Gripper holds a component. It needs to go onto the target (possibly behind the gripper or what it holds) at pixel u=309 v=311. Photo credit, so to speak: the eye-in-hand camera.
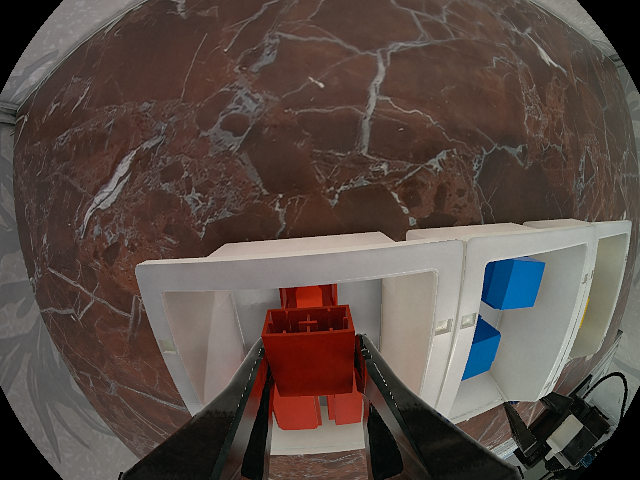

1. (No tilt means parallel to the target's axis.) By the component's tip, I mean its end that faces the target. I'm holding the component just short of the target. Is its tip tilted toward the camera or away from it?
Toward the camera.
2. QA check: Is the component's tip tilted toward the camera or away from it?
The tip is tilted 10° toward the camera.
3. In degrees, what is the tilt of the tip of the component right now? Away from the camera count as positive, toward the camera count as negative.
-10°
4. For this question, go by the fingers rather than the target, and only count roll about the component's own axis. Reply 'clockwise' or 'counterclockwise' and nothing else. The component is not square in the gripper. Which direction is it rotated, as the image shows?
counterclockwise
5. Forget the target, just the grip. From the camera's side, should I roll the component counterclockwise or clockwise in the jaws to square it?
clockwise
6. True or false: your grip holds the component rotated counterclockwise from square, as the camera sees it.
True
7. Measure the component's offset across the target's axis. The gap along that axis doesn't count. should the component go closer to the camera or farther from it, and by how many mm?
farther from the camera, 2.7 mm
